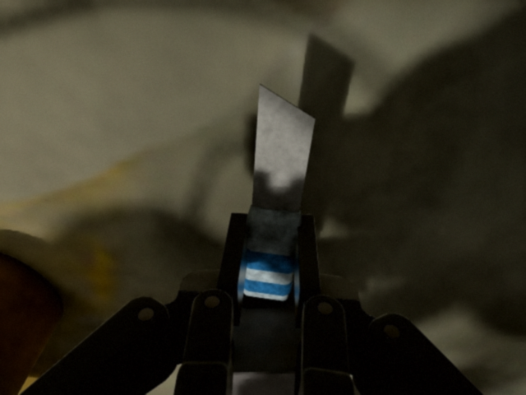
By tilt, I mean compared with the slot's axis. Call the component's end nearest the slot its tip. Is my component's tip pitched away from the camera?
Yes.
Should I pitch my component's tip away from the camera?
No.
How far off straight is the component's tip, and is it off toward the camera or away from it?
2.6°, away from the camera
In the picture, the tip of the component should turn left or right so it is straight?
right
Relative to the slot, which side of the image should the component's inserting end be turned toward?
Right
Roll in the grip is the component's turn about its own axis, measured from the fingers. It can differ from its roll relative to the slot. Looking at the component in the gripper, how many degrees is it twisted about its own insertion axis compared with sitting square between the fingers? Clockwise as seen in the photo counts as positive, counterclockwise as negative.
4.0°
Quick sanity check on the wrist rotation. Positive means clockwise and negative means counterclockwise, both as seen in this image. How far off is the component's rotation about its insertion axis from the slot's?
5.3°
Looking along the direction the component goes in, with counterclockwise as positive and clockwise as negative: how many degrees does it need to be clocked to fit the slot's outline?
5.3°
